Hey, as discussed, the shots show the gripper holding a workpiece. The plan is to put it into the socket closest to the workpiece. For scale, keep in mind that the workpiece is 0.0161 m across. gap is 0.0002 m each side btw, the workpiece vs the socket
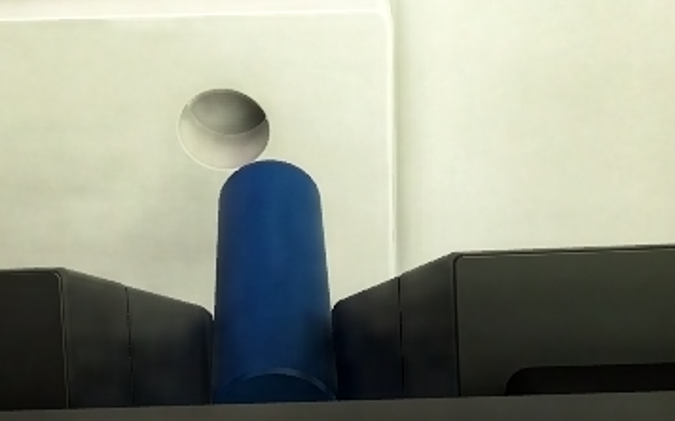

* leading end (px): [269, 202]
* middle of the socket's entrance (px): [223, 130]
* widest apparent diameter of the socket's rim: 90 px
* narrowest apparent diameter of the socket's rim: 79 px
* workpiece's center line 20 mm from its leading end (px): [271, 278]
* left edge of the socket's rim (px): [178, 123]
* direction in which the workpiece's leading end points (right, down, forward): [0.04, -0.43, 0.90]
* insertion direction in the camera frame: [0.10, -0.41, 0.91]
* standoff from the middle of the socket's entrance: 33 mm
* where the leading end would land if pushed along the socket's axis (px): [279, 104]
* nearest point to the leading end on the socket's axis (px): [205, 230]
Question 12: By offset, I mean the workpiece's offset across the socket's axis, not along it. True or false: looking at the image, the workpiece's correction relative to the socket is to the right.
False
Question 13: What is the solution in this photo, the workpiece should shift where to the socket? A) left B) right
A
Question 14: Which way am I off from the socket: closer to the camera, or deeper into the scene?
Closer to the camera.
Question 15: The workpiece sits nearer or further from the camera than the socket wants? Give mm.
Nearer, 7 mm.
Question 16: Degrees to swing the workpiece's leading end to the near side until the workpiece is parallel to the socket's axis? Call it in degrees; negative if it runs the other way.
-1
